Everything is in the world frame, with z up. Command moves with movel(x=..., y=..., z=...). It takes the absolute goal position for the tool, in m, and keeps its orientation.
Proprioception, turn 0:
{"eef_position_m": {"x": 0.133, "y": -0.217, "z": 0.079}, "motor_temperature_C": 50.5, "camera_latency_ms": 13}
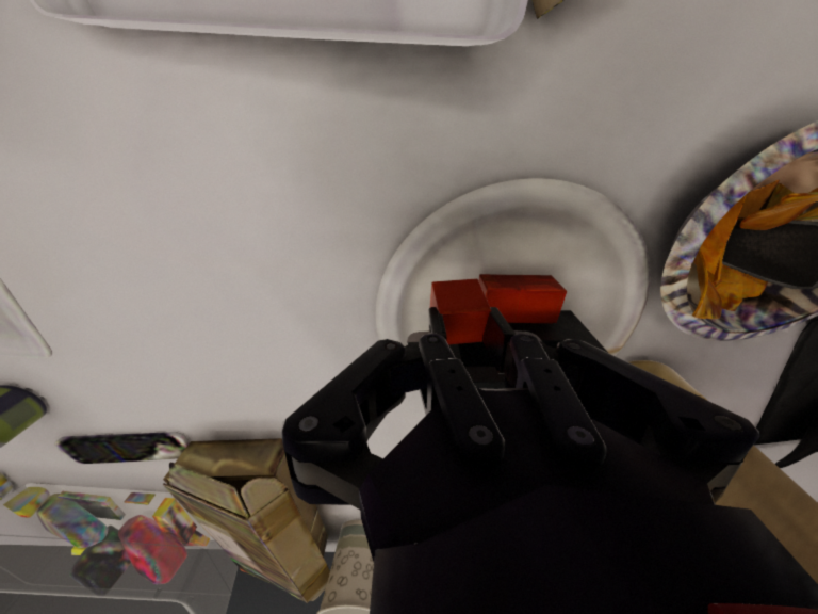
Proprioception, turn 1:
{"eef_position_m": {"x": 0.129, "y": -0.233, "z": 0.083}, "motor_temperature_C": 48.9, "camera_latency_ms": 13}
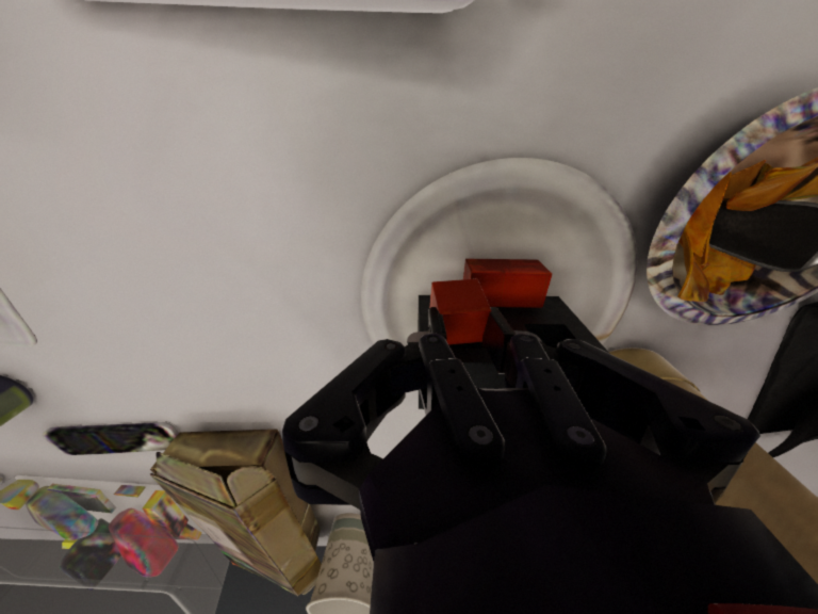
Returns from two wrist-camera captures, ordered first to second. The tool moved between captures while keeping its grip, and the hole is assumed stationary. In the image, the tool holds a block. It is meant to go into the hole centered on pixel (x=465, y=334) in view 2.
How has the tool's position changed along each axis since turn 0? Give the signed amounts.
{"x": -0.004, "y": -0.016, "z": 0.004}
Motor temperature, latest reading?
48.9 C
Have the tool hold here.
movel(x=0.129, y=-0.233, z=0.083)
